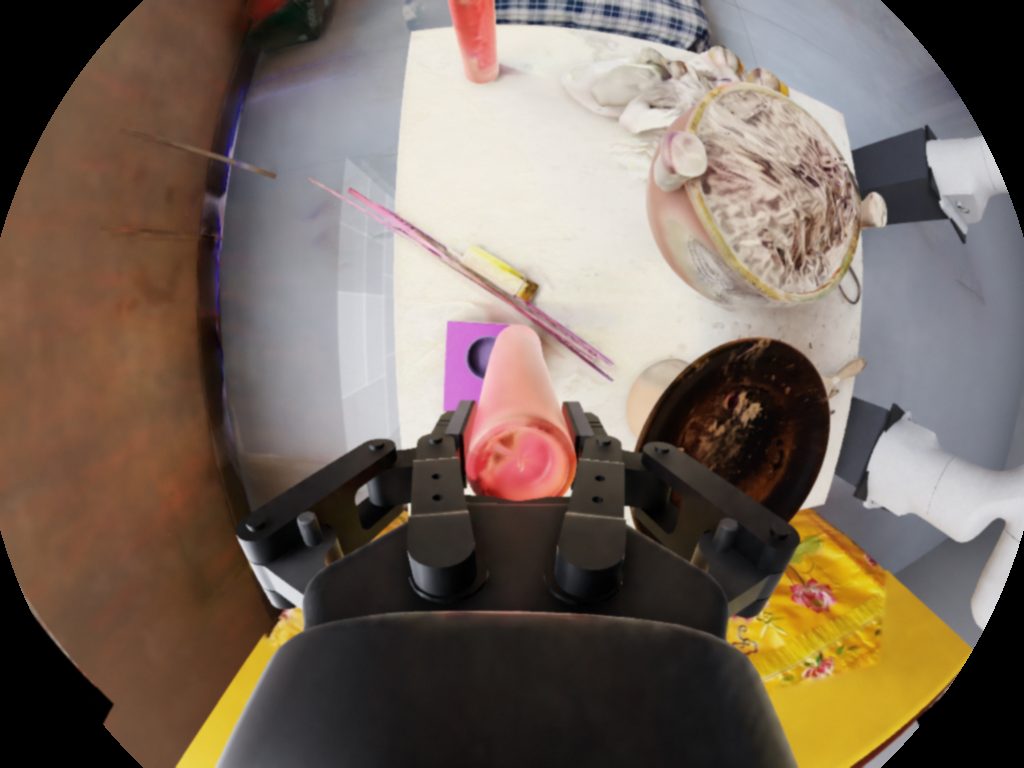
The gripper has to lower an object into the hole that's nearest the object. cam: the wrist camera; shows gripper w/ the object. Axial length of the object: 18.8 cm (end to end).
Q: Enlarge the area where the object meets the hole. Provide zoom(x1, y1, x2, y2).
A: zoom(460, 280, 630, 450)
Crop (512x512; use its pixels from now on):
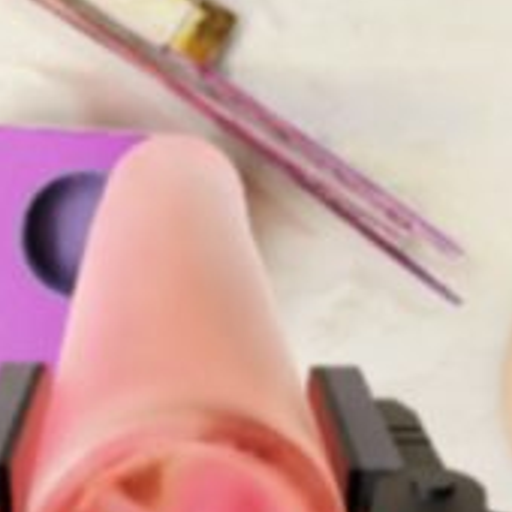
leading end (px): [174, 200]
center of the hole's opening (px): [86, 237]
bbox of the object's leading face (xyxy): [106, 133, 243, 265]
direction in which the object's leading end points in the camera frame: [0.00, -0.30, 0.95]
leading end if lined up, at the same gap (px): [81, 250]
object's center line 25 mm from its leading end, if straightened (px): [176, 212]
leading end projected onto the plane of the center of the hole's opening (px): [173, 191]
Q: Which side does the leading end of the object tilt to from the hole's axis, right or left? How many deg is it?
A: 0 deg
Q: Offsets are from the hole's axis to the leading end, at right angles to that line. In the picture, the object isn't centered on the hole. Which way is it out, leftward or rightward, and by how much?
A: Rightward, 25.3 mm
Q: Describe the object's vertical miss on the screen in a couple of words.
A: Too far up
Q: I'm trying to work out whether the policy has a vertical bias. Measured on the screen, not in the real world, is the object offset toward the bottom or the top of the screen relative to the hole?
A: Top
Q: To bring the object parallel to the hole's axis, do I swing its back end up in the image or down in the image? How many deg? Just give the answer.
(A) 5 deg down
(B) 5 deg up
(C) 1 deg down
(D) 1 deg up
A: B
